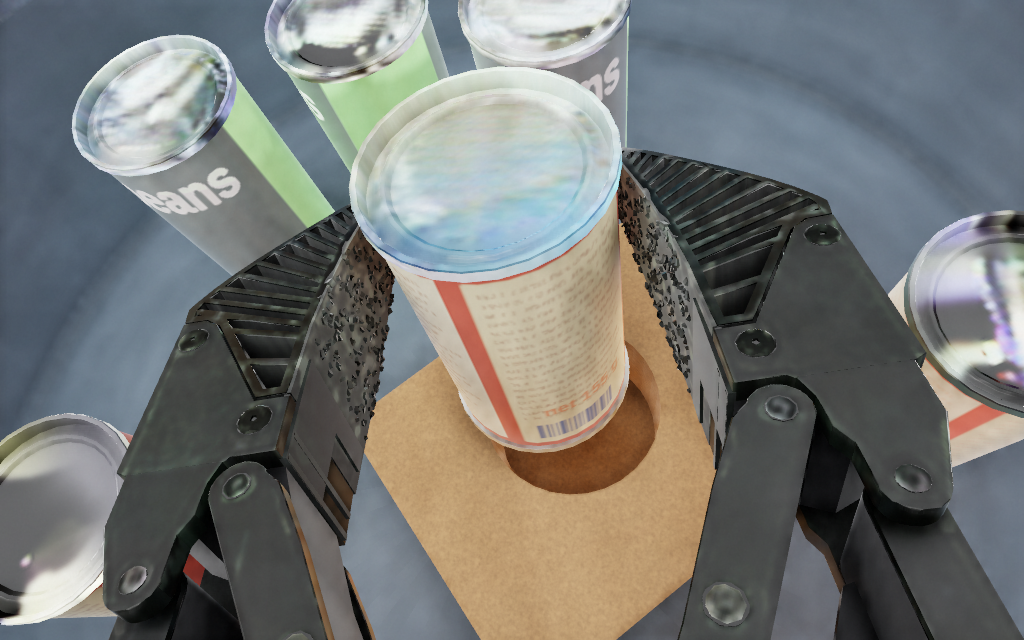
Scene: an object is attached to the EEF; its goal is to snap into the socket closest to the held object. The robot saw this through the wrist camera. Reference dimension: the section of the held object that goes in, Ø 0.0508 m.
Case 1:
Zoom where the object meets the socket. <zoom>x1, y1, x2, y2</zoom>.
<zoom>370, 40, 940, 610</zoom>
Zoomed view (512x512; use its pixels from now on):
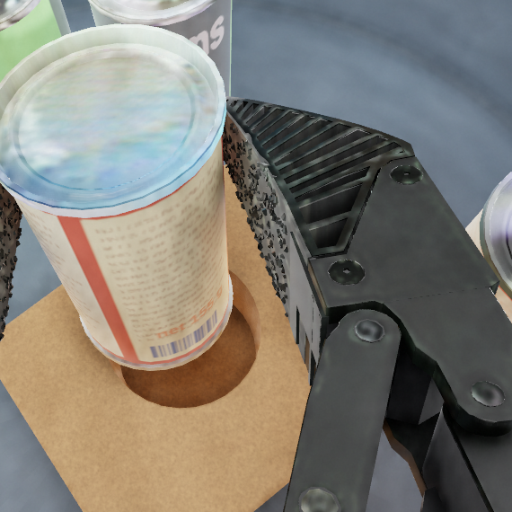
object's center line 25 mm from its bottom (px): (143, 259)
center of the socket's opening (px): (180, 327)

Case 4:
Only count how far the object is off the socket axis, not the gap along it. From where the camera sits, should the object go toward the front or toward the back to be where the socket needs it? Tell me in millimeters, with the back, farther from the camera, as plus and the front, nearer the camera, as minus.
-10.6 mm

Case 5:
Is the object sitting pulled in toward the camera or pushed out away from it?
Pushed out away from the camera, 10.6 mm.
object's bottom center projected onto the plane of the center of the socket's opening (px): (156, 302)
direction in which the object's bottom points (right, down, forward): [0.17, 0.51, 0.84]

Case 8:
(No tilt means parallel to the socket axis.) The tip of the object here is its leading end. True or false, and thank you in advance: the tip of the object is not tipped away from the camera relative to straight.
True
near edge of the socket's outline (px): (203, 405)
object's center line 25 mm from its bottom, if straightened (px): (145, 270)
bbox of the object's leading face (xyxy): [80, 232, 233, 371]
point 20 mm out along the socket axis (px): (176, 309)
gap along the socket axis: 6.0 mm
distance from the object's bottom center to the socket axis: 11.8 mm
